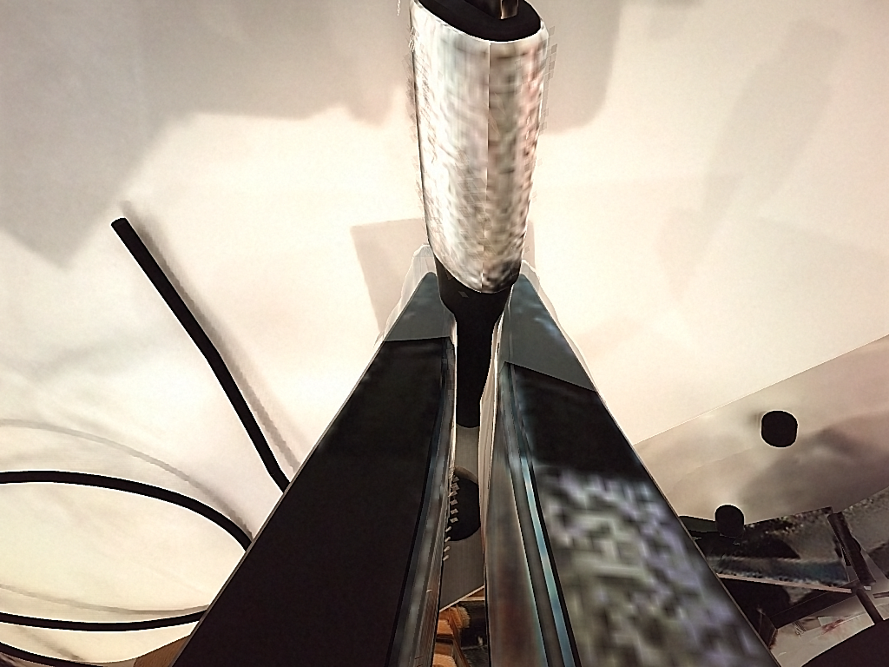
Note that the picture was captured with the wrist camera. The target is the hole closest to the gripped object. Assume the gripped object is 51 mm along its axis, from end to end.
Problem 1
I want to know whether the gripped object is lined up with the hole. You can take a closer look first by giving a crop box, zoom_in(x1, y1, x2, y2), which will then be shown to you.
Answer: zoom_in(260, 120, 720, 580)
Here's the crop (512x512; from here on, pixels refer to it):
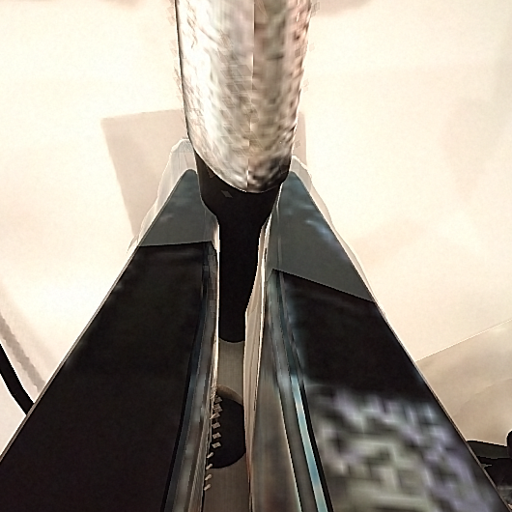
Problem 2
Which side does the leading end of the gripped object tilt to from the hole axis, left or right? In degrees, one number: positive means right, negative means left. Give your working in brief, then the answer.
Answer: Leading end at (233, 325)
30 mm back along its center line: (237, 91)
If it were straight, that would be at (196, 202)
The difference has a component of 39.1 px right
At about 15.38 px/mm, that's 39.1 / 15.38 = 2.5 mm
Its tail end leans asin(2.5 / 30) = 5° that way, so its leading end points left
So: -5
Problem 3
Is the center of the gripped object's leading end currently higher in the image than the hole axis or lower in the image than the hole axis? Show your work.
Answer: Leading end at (233, 325), hole at (212, 425)
Gap along the axis ≈ 19.6 mm
Pushed straight in, it lands at (244, 362)
Its miss has a component of 62.0 px up in the image
Scale that way ≈ 7.73 px/mm
Offset = 62.0 / 7.73 = 8.0 mm
So: higher
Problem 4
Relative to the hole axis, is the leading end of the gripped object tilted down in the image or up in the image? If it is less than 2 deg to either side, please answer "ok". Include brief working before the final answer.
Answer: Leading end at (233, 325)
30 mm back along its center line: (237, 91)
If it were straight, that would be at (196, 202)
The difference has a component of 119.9 px up in the image
At about 13.36 px/mm, that's 119.9 / 13.36 = 9.0 mm
Its tail end leans asin(9.0 / 30) = 17° that way, so its leading end points down in the image
So: down
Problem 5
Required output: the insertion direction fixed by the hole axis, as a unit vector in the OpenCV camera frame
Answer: [0.12, 0.38, 0.92]
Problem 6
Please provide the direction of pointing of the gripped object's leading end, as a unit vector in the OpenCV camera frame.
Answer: [0.03, 0.64, 0.77]
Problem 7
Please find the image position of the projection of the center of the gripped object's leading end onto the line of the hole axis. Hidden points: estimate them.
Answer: (192, 404)
